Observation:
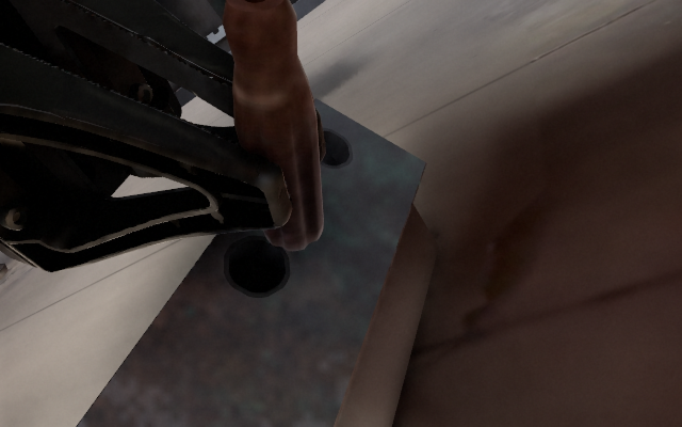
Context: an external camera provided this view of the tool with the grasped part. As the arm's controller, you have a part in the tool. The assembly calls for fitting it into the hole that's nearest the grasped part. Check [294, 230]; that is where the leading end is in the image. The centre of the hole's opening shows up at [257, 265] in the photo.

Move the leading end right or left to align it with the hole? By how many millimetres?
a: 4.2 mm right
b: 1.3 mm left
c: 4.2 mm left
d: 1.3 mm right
c
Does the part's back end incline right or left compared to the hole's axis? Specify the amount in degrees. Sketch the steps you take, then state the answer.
Leading end at [294, 230]
50 mm back along its center line: [262, 32]
If it were straight, that would be at [386, 59]
The difference has a component of 123.4 px left
At about 7.22 px/mm, that's 123.4 / 7.22 = 17.1 mm
Its back end leans asin(17.1 / 50) = 20° that way, so its leading end points right
Final answer: left, 20 degrees
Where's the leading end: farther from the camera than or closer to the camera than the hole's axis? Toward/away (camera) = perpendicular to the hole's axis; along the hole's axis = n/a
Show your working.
Leading end at [294, 230], hole at [257, 265]
Gap along the axis ≈ 15.6 mm
Pushed straight in, it lands at [279, 258]
Its miss has a component of 15.4 px farther from the camera
Scale that way ≈ 3.41 px/mm
Offset = 15.4 / 3.41 = 4.5 mm
Final answer: farther
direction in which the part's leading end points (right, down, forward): [0.00, 0.58, 0.81]
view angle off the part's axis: 34 degrees
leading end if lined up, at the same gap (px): [270, 236]
